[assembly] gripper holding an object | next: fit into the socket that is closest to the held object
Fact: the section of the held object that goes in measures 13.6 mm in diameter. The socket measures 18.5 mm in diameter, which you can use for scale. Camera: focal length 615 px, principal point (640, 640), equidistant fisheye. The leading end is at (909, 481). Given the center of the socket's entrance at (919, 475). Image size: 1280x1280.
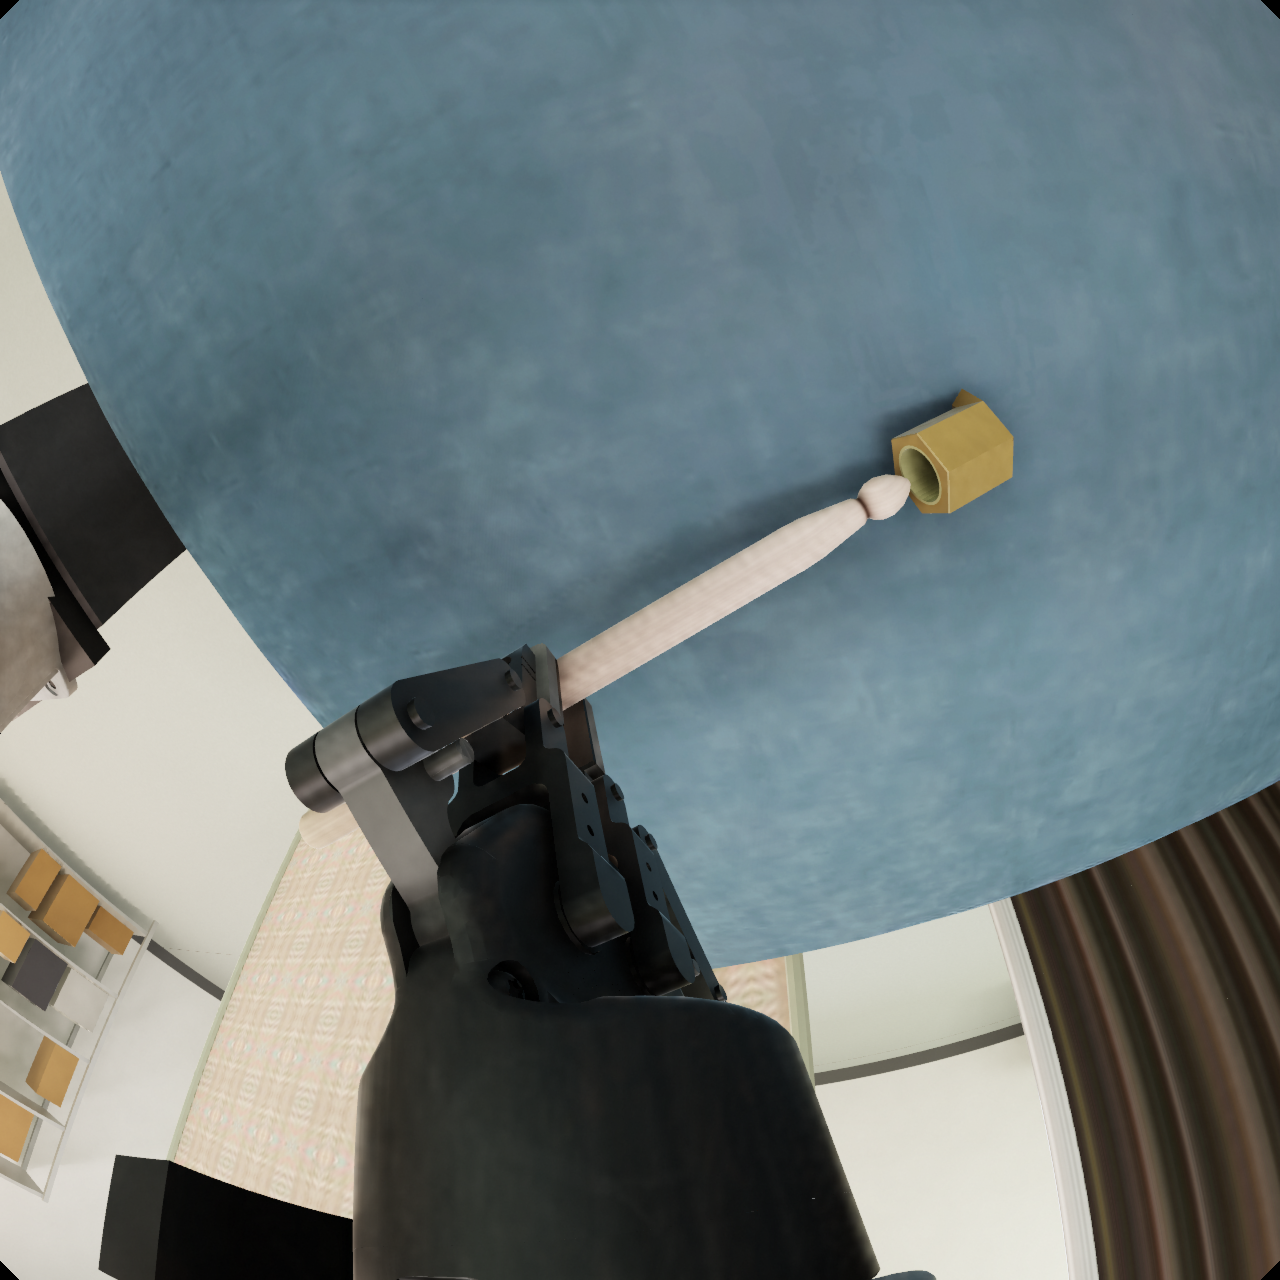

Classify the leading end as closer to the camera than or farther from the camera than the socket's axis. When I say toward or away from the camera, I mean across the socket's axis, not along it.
farther
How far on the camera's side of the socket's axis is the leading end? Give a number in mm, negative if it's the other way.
-7.4
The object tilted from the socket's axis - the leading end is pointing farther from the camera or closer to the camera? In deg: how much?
closer, 6°
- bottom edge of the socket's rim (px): (933, 501)
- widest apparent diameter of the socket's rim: 59 px
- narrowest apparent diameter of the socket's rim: 30 px
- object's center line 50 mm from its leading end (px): (783, 556)
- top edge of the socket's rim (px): (905, 449)
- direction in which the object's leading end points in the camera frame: [0.86, -0.51, -0.07]
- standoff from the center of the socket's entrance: 0.3 mm
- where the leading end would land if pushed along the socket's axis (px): (909, 481)
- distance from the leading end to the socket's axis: 7.4 mm
